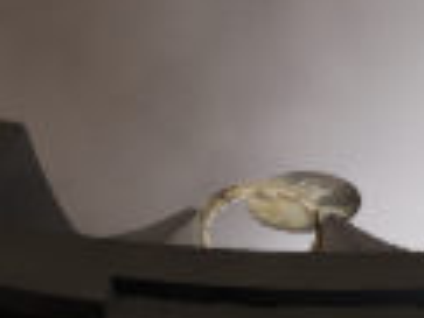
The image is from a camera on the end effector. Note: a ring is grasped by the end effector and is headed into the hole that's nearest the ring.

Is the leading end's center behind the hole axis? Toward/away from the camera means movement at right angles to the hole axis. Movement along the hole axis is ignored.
no
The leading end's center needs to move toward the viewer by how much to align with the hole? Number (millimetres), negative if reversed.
-12.2
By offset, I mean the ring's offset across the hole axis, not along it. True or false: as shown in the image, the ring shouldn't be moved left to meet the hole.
True
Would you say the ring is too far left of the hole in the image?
Yes
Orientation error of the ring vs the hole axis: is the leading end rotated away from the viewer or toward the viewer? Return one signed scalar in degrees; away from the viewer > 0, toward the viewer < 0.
19
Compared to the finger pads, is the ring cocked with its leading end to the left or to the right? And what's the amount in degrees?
Hard to tell from this view: probably between 19° left and 38° right. A closer look or another angle would help.
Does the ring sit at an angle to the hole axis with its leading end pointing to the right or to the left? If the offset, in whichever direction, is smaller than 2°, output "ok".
ok
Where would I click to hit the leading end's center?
x=261, y=230
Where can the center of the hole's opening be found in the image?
x=303, y=204
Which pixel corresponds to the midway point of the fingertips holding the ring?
x=259, y=225
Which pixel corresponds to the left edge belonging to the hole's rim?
x=244, y=203
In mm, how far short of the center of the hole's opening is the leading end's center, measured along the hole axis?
16.0 mm
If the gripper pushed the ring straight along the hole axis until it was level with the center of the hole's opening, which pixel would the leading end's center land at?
x=263, y=177
